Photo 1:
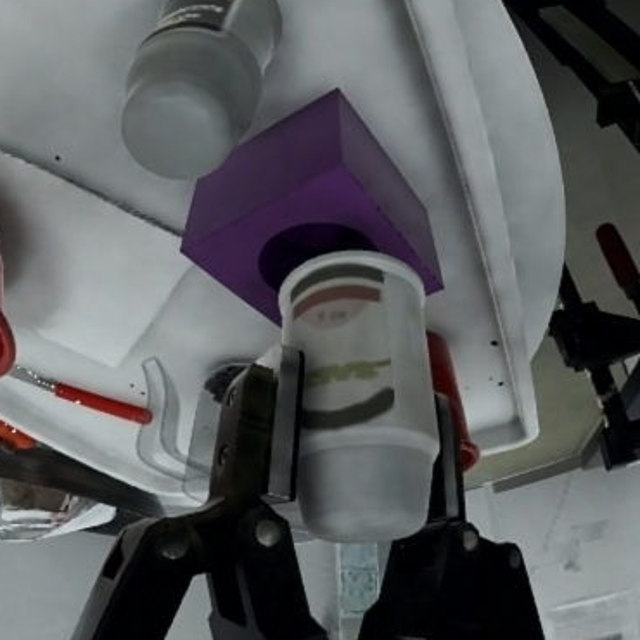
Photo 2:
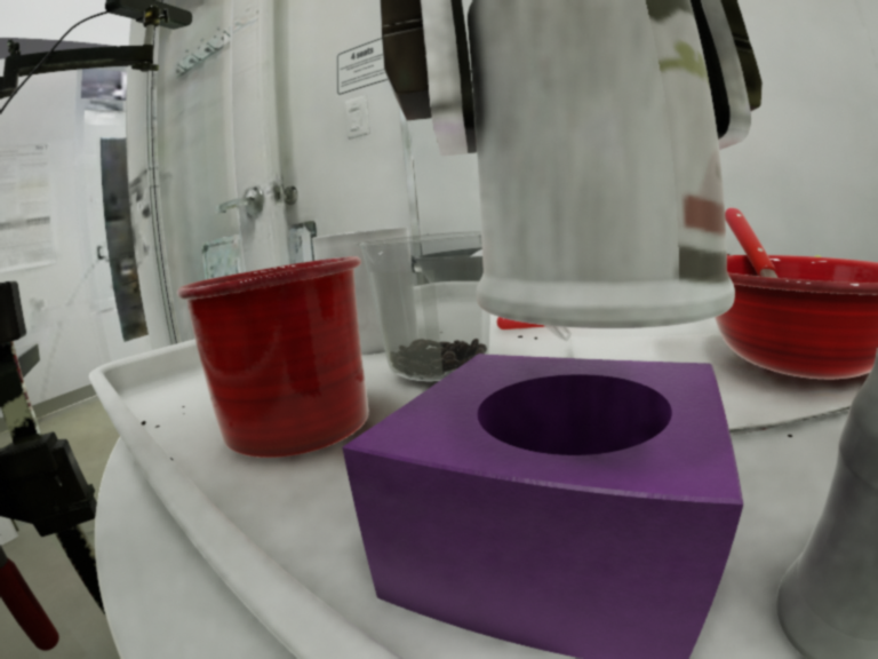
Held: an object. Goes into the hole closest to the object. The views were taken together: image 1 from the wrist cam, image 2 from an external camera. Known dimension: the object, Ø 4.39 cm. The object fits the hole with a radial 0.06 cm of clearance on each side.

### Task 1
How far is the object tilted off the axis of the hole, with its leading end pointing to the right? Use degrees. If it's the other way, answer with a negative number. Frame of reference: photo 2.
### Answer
-1
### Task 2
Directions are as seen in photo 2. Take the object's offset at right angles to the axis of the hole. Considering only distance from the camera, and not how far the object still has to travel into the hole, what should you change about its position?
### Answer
Move it farther from the camera
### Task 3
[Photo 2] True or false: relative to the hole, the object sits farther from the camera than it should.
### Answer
False
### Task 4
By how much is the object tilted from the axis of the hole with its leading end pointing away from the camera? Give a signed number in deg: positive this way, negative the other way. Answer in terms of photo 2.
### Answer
0
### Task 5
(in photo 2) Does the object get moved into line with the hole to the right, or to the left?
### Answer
left
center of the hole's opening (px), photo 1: (319, 266)
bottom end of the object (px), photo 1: (351, 297)
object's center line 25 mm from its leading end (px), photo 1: (356, 369)
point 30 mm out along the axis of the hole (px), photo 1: (320, 335)
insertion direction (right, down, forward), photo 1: [-0.07, -0.73, 0.68]
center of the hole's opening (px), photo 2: (574, 406)
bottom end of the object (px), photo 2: (605, 300)
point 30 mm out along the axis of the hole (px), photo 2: (571, 275)
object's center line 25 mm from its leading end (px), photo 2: (598, 151)
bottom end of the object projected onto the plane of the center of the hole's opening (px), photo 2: (603, 447)
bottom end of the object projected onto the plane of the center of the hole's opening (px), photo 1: (347, 231)
